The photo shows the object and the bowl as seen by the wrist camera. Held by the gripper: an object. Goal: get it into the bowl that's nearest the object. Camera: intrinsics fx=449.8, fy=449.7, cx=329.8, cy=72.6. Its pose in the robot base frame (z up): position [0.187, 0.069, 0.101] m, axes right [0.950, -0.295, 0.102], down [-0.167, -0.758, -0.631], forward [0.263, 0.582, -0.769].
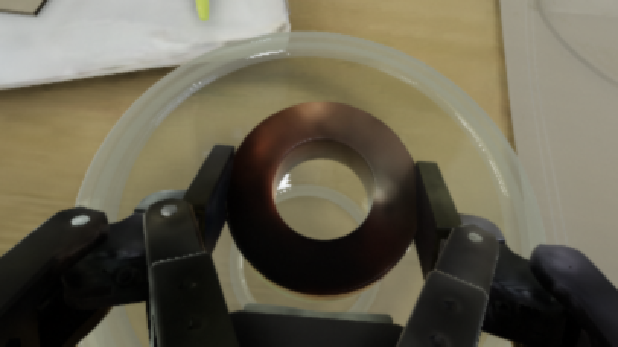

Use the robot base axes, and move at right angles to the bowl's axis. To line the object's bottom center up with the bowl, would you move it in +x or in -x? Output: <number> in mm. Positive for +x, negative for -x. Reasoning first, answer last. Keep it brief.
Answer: Move right ≈ -1.6 mm, along [0.89, -0.46, 0.00]
Move away from the camera ≈ 6.2 mm, along [0.46, 0.89, 0.00]
x: -1.6 × 0.89 + 6.2 × 0.46 = 1.4 mm
Answer: 1.4

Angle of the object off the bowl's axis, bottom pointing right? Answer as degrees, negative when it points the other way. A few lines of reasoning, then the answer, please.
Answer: Bottom at [321, 203]
10 mm back along its center line: [322, 194]
If it were straight, that would be at [324, 192]
The difference has a component of 0.7 px left
At about 2.86 px/mm, that's 0.7 / 2.86 = 0.2 mm
Its back end leans asin(0.2 / 10) = 1° that way, so its bottom points right
Answer: 1

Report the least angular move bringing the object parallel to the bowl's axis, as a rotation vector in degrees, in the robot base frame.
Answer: [-5, 4, 0]

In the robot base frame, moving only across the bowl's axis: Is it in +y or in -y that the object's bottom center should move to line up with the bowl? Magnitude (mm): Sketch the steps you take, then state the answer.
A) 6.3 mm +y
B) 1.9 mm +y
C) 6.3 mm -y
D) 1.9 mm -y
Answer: Move right ≈ -1.6 mm, along [0.89, -0.46, 0.00]
Move away from the camera ≈ 6.2 mm, along [0.46, 0.89, 0.00]
y: -1.6 × -0.46 + 6.2 × 0.89 = 6.3 mm
Answer: A

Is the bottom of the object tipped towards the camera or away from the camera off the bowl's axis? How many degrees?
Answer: Away, 6 deg

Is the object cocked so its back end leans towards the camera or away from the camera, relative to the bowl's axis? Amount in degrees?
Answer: Towards, 6 deg

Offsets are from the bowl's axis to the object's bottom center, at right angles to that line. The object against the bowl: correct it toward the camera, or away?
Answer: away

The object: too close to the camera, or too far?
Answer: Too close

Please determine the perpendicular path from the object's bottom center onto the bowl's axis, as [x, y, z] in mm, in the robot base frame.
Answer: [1.4, 6.3, 0.0]
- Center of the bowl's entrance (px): [319, 193]
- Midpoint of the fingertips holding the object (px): [323, 172]
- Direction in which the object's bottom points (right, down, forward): [-0.06, 0.55, 0.83]
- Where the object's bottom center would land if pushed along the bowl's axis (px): [320, 210]
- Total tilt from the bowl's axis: 6 deg
